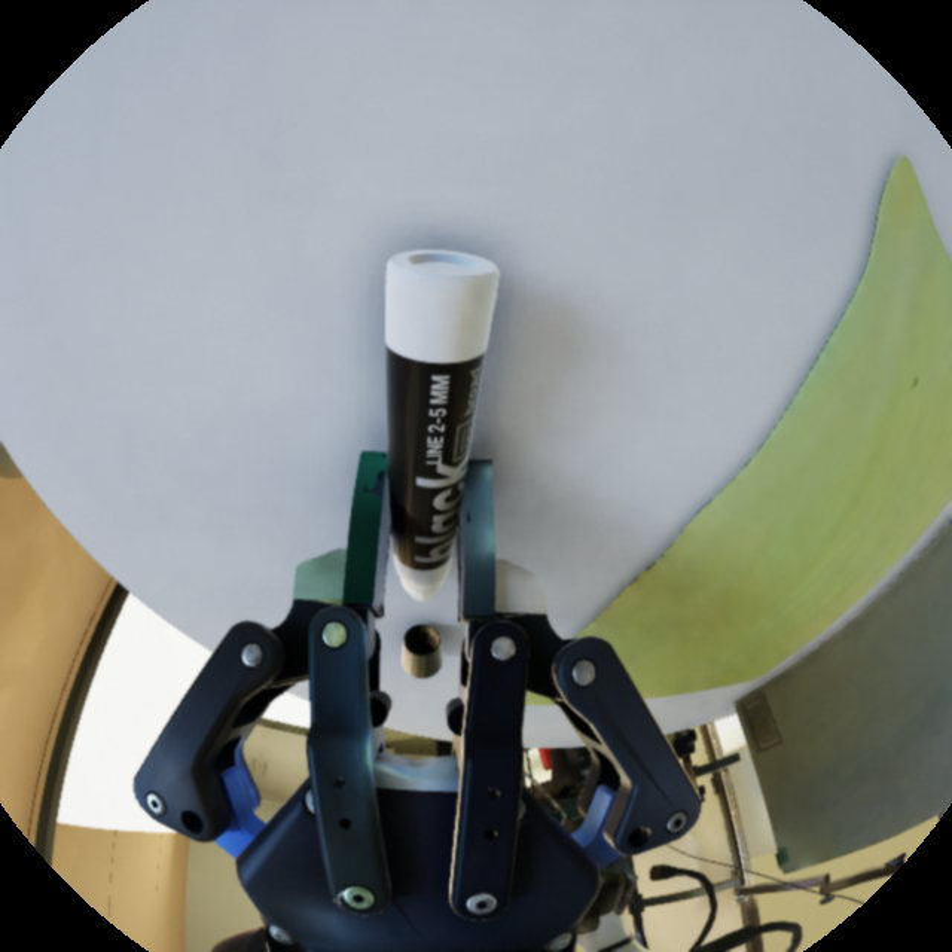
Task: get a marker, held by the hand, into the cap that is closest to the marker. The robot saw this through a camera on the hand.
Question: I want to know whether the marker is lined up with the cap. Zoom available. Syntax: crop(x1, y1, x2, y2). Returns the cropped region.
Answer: crop(340, 490, 560, 710)
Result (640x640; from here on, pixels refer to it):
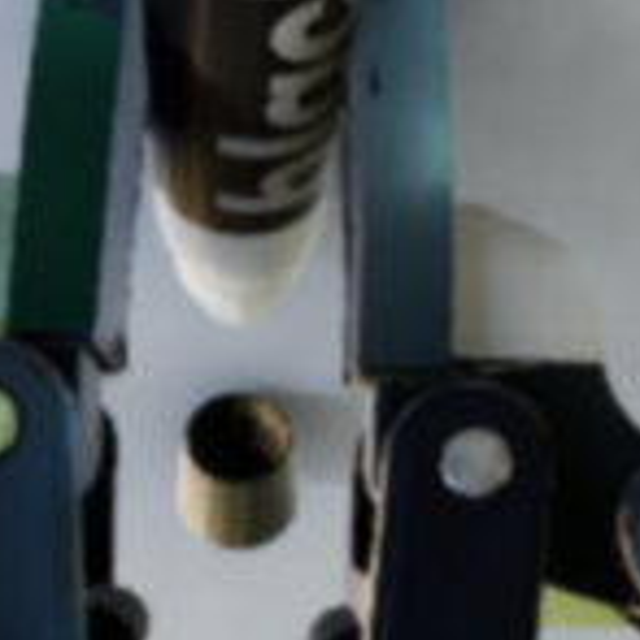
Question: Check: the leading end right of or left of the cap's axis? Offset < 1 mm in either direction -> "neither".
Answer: neither
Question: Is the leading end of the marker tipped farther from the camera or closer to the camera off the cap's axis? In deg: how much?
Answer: farther, 5°
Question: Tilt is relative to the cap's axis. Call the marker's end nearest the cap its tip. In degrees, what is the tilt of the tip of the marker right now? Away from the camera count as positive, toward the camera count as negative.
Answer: +5°
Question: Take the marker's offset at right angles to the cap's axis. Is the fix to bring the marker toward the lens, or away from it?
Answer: Away from the lens, 2 mm.
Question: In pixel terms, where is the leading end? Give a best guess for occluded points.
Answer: [236, 297]
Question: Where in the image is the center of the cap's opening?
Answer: [238, 437]
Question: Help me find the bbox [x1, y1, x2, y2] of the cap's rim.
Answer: [189, 395, 287, 480]
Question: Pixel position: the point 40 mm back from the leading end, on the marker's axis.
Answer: [244, 88]
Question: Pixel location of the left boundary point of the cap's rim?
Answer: [188, 435]
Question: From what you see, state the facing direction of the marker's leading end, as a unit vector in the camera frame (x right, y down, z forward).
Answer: [-0.13, 0.71, 0.69]
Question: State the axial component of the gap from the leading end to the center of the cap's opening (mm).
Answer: 41 mm
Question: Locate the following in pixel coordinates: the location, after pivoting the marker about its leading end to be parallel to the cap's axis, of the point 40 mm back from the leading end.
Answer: [241, 60]
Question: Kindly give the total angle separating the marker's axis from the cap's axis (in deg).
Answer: 5°
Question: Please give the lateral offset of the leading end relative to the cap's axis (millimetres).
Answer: 2 mm
